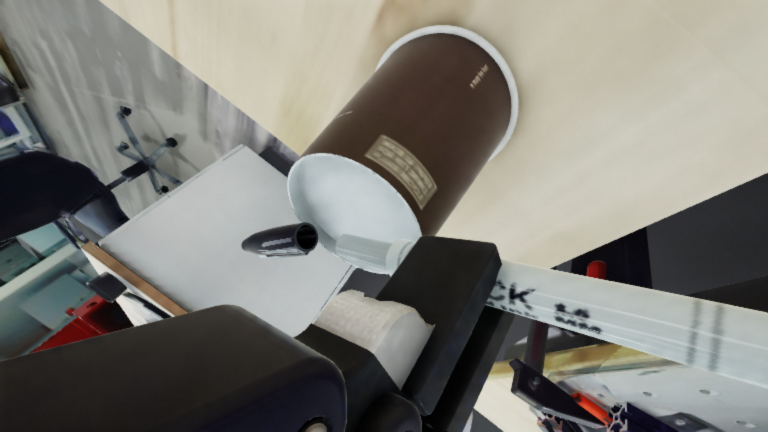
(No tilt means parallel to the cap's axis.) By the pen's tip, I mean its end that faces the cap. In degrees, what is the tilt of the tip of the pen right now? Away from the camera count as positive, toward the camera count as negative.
+5.5°
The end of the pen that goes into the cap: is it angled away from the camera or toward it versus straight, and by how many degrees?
Away from the camera, 5.5°
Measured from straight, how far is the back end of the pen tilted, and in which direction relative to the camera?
5.5°, toward the camera
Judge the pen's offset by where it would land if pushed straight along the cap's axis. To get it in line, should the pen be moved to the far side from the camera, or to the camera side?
To the far side from the camera, 2.5 mm.
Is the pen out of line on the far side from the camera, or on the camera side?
On the camera side, 2.5 mm.
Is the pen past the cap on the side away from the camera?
No
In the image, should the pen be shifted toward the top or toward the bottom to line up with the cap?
Toward the top
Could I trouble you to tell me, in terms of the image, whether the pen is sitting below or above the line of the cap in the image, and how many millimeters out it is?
Below, 5.1 mm
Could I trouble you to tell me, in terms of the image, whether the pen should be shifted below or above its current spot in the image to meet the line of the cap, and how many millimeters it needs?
Above, 5.1 mm
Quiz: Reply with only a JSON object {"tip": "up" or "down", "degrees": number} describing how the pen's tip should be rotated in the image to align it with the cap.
{"tip": "down", "degrees": 12.3}
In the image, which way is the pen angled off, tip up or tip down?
Tip up
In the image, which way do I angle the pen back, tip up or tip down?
Tip down
